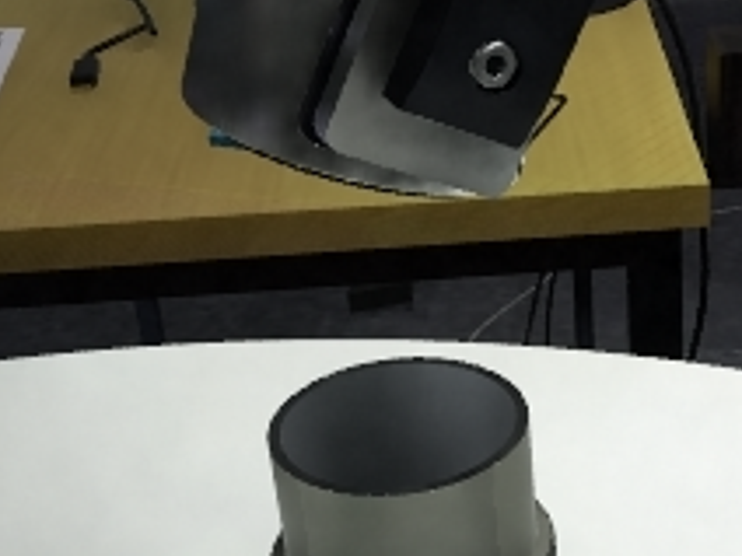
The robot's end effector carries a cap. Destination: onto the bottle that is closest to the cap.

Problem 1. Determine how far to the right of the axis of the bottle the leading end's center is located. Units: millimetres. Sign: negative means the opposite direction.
-1.9
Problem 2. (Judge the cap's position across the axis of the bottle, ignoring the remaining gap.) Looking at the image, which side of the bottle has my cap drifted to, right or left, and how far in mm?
Left, 1.9 mm
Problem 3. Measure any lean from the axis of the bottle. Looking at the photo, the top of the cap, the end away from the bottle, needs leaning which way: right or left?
left
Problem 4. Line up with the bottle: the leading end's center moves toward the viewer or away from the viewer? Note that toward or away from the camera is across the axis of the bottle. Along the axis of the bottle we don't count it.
toward
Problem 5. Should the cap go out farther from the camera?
No
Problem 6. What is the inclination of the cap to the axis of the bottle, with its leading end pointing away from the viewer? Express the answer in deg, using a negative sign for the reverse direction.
-6
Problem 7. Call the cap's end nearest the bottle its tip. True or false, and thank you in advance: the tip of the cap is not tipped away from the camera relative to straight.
True
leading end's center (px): (350, 141)
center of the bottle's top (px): (398, 421)
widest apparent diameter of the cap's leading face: 345 px
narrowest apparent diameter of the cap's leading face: 91 px
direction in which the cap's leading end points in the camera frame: [-0.28, 0.90, 0.34]
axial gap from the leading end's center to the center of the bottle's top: 35.1 mm
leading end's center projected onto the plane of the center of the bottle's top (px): (381, 401)
